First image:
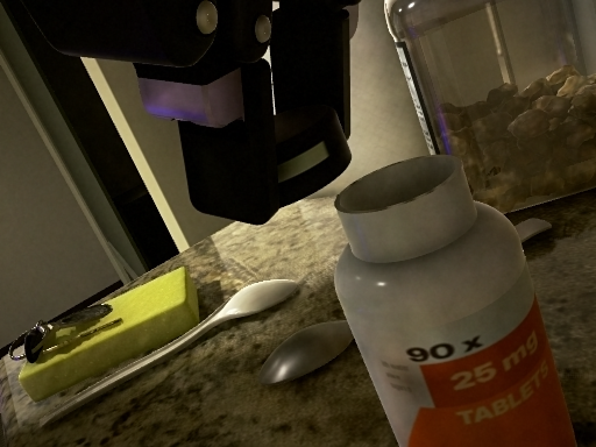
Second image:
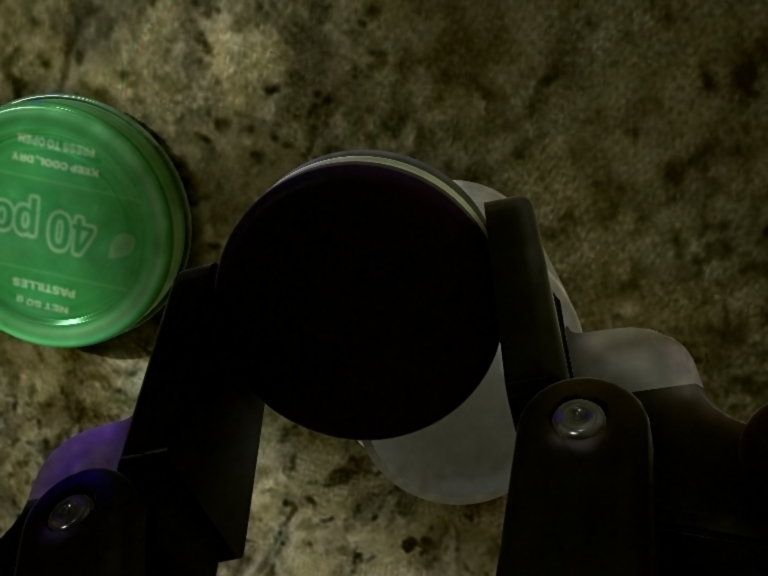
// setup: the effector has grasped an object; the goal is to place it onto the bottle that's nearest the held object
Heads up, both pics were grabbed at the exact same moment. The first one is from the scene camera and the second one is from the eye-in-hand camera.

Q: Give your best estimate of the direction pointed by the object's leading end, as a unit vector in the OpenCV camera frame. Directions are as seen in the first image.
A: [0.36, 0.86, 0.37]
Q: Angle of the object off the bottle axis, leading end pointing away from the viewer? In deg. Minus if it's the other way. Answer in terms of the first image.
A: 3
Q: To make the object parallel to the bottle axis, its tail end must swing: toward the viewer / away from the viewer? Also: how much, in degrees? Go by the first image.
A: 3° away
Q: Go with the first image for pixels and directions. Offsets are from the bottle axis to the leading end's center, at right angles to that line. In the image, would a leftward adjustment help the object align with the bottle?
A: No
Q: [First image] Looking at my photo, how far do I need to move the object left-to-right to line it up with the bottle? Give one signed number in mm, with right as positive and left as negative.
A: +28 mm
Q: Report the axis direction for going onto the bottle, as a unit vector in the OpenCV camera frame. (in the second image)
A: [0.07, -0.27, 0.96]
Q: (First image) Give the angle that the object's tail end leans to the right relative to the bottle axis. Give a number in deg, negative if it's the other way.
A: 0
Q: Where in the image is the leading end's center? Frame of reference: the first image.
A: (282, 181)
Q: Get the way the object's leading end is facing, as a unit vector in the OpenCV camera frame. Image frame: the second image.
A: [0.10, -0.31, 0.94]
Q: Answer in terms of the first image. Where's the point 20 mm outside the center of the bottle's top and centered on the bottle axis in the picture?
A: (370, 109)
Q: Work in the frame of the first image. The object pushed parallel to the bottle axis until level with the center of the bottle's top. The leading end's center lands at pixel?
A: (295, 210)
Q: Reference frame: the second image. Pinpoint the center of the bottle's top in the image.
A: (456, 415)
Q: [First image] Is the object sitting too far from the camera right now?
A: Yes
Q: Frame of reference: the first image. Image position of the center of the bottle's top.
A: (395, 182)
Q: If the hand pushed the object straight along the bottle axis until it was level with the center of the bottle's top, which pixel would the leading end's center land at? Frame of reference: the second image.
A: (373, 266)
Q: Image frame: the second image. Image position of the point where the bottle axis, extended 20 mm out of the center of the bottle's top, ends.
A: (458, 472)
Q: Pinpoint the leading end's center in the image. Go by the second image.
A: (368, 281)
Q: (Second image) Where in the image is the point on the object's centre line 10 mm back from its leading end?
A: (359, 303)
